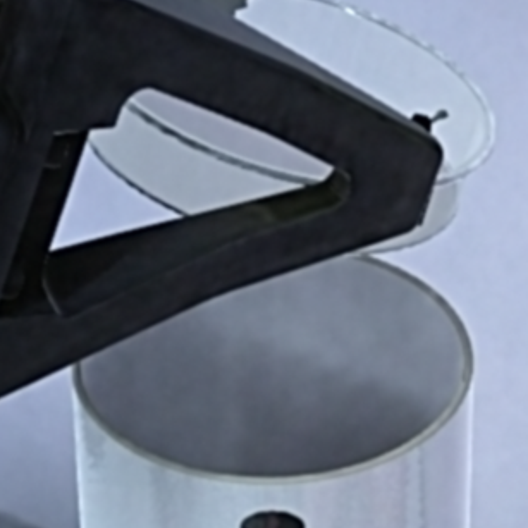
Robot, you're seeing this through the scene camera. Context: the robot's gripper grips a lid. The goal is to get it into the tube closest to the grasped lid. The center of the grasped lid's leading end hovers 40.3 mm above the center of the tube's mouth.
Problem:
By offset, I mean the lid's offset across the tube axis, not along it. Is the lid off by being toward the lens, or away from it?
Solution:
Toward the lens, 0.9 mm.
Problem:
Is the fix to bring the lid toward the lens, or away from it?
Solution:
Away from the lens, 0.9 mm.
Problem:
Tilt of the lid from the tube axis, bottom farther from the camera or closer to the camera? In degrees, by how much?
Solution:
6 degrees closer
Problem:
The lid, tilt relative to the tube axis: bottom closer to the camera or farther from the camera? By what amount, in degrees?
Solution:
6 degrees closer
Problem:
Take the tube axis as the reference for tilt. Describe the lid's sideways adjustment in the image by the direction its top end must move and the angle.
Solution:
Left, 16°
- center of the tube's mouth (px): [271, 356]
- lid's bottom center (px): [268, 150]
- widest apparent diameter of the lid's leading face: 396 px
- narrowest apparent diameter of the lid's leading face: 177 px
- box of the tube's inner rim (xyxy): [79, 246, 465, 476]
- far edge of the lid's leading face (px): [261, 62]
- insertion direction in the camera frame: [0.03, 0.81, 0.59]
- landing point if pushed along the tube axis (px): [271, 359]
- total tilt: 17 degrees
